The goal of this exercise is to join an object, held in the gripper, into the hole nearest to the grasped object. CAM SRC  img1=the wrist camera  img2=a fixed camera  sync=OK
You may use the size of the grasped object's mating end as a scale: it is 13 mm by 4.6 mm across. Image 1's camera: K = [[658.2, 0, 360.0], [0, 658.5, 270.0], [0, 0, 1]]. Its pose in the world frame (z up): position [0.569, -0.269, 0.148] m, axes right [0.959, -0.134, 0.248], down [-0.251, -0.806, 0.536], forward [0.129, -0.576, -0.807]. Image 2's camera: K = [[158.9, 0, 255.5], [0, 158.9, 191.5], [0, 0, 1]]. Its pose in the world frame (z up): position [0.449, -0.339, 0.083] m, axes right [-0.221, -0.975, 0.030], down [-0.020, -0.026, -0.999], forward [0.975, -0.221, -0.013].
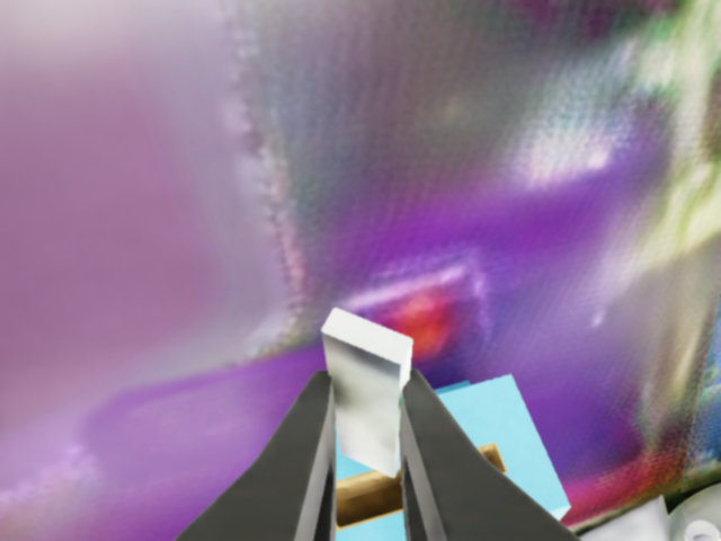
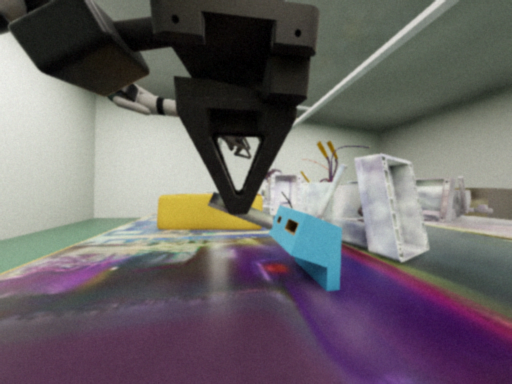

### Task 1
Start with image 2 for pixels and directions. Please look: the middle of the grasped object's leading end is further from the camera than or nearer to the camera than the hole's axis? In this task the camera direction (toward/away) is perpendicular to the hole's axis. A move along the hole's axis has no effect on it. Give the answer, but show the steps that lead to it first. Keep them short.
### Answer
Image 2: leading end at [271, 222], hole at [291, 226]
Image 1: leading end at [371, 456], hole at [370, 495]
Let g be the gap along the axis, d the offset away from image 2's camera, and s the offset downward in image 2
s ≈ 2.9 mm
In image 2 it looks 16.5 mm out along the axis: 0.88 g + 0.47 d - 0.01 s = 16.5
In image 1 it looks 0.9 mm across the axis (right is positive): 0.96 d - 0.27 s = 0.9
Solving: g = 17.8 mm, d = 1.8 mm
Answer: Further
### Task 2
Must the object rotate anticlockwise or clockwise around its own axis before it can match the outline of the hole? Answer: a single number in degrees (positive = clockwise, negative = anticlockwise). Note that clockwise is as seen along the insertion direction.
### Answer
-41
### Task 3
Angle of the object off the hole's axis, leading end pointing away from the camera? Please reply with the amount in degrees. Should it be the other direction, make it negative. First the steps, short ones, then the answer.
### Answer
If it were straight, the object would be seen about 69° from end-on
It's seen about 69° from end-on
Its back end leans 69 - 69 = 0°
Answer: 0
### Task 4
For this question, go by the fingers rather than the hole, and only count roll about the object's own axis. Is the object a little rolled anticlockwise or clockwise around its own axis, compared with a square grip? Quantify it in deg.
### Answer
Clockwise, 27°
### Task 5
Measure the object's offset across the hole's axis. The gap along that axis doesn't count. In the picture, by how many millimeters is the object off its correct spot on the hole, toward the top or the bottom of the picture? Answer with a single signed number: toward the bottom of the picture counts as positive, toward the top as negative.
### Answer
+2.9 mm
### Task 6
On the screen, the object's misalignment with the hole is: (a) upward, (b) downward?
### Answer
(b) downward
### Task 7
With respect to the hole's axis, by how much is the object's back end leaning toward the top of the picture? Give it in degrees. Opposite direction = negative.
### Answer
1
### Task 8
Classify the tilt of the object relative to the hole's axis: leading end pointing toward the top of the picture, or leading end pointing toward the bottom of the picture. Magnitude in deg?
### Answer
Down, 1°
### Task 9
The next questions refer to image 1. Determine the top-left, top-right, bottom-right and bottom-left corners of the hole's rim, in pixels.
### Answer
[327, 486], [401, 464], [414, 505], [337, 528]
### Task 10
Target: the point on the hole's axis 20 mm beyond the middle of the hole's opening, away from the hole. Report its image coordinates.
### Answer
[367, 468]
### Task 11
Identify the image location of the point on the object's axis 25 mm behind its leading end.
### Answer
[369, 412]
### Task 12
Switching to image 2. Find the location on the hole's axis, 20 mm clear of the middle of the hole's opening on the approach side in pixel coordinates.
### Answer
[271, 218]
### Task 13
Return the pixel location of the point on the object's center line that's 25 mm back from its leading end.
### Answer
[245, 212]
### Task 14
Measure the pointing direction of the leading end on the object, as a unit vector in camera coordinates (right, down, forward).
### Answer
[0.90, 0.39, 0.20]
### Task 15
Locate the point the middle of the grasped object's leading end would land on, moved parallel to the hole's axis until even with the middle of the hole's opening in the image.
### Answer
[289, 229]
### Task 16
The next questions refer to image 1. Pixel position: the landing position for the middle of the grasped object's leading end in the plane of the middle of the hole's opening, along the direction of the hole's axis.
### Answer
[372, 481]
